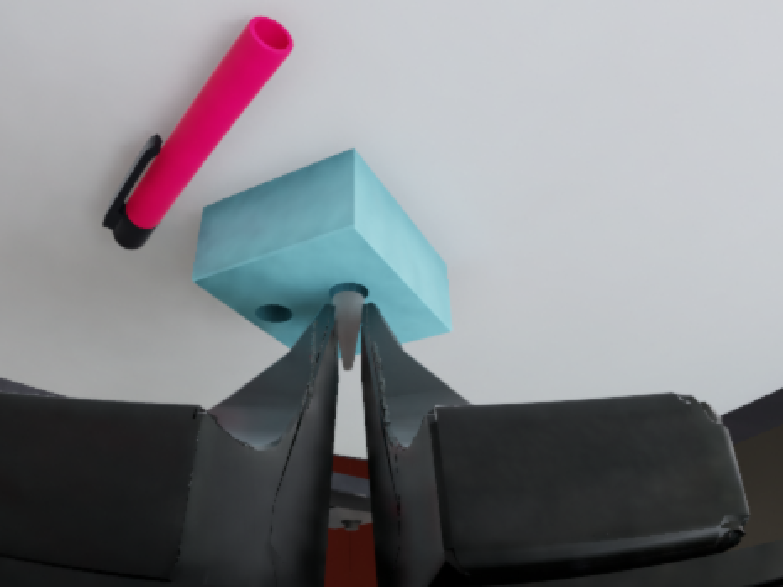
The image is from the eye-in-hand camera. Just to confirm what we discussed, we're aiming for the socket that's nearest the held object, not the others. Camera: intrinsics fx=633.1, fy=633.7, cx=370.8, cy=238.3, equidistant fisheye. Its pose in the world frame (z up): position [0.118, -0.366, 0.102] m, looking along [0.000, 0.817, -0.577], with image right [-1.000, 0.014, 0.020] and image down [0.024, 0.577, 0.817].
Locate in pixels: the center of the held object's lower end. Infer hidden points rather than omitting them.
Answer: [348, 299]
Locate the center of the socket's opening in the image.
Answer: [348, 292]
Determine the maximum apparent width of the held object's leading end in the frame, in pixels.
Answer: 31
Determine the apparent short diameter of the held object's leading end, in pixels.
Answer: 17
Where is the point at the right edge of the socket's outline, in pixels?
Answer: [368, 292]
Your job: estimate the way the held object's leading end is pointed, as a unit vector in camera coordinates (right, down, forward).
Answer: [-0.02, -0.79, 0.62]
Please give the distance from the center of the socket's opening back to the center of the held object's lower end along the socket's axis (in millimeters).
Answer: 1.9
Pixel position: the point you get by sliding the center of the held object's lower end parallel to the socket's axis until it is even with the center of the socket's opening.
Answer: [348, 292]
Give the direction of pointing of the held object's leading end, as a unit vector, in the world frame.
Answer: [0.00, 0.05, -1.00]
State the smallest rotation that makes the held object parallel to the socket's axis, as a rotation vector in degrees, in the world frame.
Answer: [-3, 0, 0]
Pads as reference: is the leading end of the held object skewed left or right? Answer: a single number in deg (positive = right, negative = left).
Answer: 0
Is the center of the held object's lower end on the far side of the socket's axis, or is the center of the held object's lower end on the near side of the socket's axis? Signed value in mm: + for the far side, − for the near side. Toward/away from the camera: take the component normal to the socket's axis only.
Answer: 0.0
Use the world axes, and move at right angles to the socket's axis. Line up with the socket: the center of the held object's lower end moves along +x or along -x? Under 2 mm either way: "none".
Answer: none
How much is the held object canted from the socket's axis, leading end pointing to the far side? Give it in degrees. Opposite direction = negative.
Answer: 3
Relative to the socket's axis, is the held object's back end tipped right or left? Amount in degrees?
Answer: 0 deg
